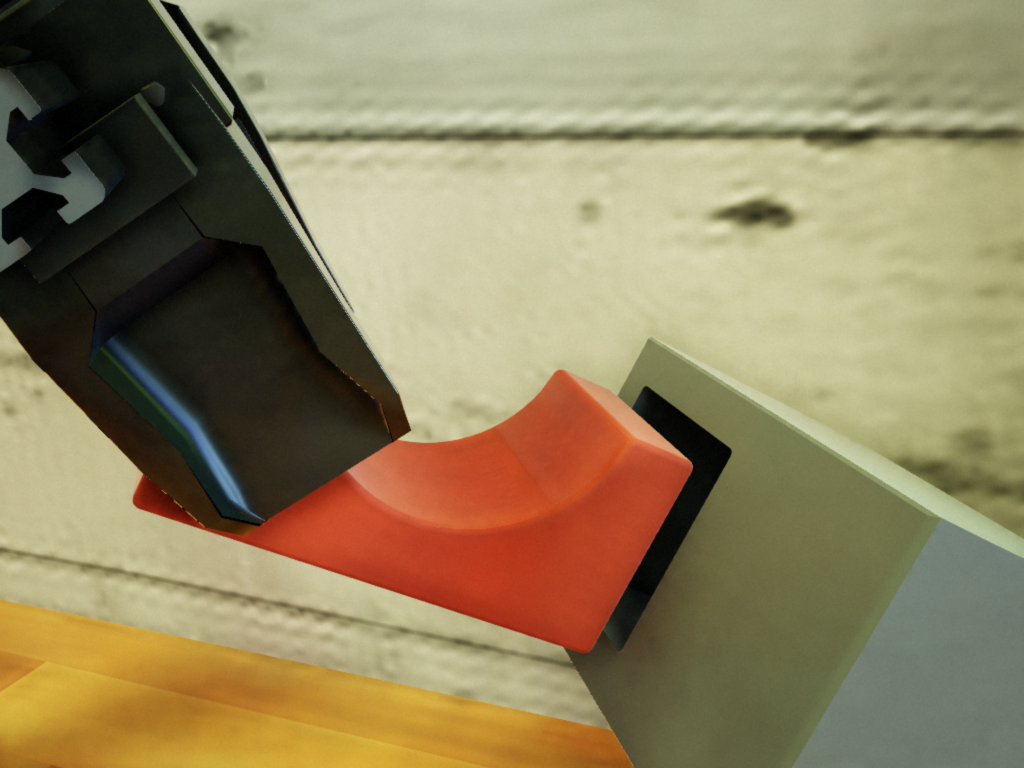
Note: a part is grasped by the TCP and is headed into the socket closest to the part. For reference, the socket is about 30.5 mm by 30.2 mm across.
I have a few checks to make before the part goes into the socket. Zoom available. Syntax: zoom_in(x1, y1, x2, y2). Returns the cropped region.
zoom_in(320, 250, 800, 730)
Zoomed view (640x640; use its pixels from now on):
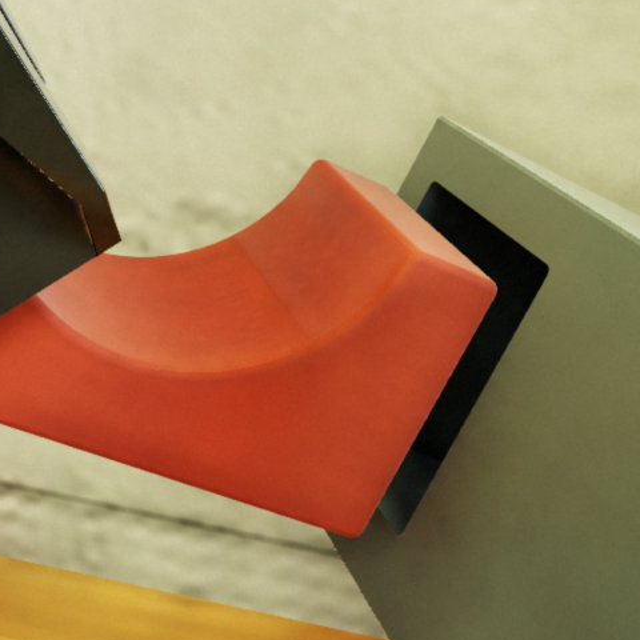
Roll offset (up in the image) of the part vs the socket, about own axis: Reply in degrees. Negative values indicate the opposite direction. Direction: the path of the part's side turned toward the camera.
-1.5
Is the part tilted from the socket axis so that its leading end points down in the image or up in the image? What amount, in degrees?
up, 1.2°
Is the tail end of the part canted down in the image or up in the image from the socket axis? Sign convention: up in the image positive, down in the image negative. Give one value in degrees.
-1.2
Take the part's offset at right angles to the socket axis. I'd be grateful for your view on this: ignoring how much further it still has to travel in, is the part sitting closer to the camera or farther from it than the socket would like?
farther
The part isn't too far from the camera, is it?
Yes, it is.
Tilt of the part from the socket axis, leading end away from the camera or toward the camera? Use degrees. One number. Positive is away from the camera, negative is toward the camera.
1.7
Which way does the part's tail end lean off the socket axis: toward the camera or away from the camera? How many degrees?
toward, 1.7°
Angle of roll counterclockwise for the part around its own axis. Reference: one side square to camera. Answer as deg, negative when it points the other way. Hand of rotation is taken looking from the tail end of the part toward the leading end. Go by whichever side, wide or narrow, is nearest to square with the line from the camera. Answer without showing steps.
-15.0
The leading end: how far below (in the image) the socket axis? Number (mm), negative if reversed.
2
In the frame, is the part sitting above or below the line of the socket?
Below
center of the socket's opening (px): [417, 344]
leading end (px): [377, 352]
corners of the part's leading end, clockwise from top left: [392, 188], [504, 287], [359, 544], [274, 405]
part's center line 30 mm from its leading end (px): [125, 251]
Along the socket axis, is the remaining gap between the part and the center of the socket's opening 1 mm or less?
no
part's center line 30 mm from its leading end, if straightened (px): [125, 244]
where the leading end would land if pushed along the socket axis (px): [404, 364]
